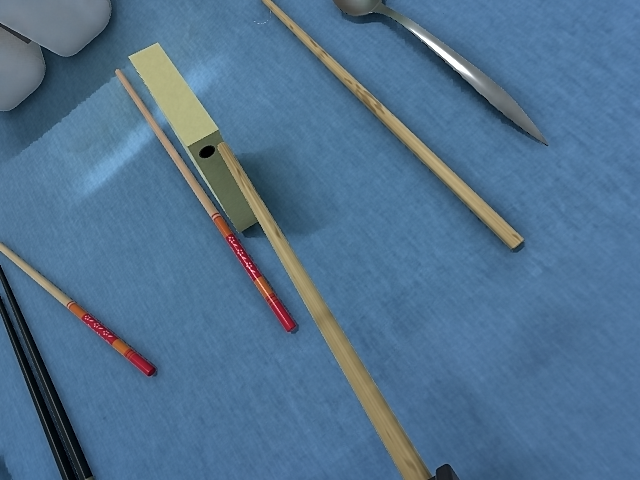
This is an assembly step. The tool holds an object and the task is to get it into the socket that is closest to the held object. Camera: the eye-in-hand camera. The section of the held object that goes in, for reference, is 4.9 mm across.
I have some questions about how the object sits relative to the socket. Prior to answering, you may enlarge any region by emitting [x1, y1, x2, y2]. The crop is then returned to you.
[160, 70, 280, 190]
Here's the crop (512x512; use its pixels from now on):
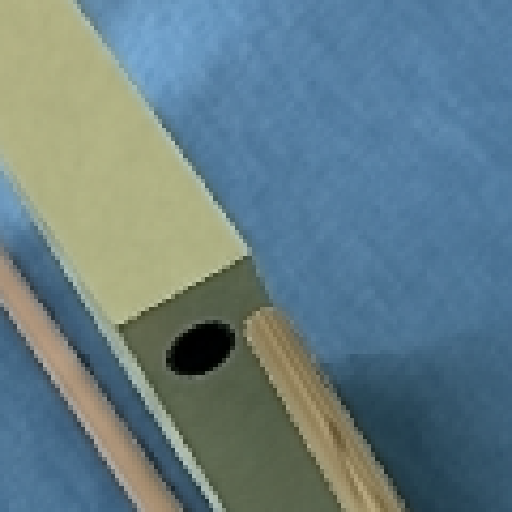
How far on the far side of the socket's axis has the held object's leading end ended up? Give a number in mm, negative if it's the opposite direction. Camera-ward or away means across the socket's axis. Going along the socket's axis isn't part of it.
-9.0
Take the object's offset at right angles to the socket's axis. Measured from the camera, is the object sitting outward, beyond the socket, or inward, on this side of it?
Inward
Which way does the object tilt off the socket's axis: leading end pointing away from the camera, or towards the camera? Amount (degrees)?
2 deg away
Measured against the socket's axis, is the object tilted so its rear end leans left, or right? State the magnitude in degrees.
4 deg left
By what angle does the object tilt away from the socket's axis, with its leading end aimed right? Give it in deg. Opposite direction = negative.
4
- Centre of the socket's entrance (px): (201, 349)
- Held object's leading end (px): (263, 320)
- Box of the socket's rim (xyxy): [172, 326, 230, 372]
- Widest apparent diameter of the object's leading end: 46 px
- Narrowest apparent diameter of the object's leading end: 30 px
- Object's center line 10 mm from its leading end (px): (312, 403)
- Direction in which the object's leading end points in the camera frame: [-0.51, -0.79, 0.34]
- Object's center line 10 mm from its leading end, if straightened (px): (319, 400)
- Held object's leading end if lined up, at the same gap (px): (241, 408)
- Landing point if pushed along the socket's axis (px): (221, 259)
